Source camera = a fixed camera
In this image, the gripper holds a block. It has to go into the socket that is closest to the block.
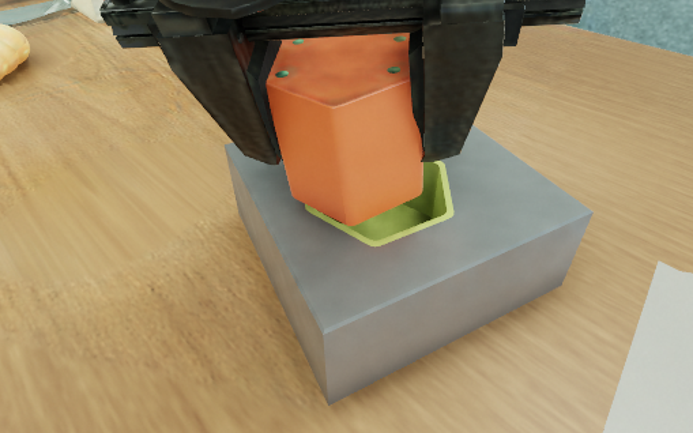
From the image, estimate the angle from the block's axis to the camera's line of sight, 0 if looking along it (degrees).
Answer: 48°

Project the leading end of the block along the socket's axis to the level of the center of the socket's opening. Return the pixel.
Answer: (356, 181)

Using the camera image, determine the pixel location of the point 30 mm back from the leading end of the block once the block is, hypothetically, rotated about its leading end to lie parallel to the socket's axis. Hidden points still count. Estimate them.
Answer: (356, 82)

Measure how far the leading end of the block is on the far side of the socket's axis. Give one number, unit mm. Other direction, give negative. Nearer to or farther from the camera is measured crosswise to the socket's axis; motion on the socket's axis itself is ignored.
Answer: 1.8

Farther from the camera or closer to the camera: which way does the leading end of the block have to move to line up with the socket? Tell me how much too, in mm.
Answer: Closer, 1.8 mm

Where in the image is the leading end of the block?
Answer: (356, 171)

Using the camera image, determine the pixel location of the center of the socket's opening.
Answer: (377, 185)

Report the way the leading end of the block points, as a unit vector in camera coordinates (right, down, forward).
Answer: [0.10, 0.74, 0.66]

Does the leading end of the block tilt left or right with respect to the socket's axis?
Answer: Right

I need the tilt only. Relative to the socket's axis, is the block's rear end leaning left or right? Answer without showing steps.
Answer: Left

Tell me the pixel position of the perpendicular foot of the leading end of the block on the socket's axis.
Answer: (377, 175)

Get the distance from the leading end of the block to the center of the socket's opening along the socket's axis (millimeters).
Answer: 4.1 mm

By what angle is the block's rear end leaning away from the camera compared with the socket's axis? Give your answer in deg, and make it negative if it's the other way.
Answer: -4
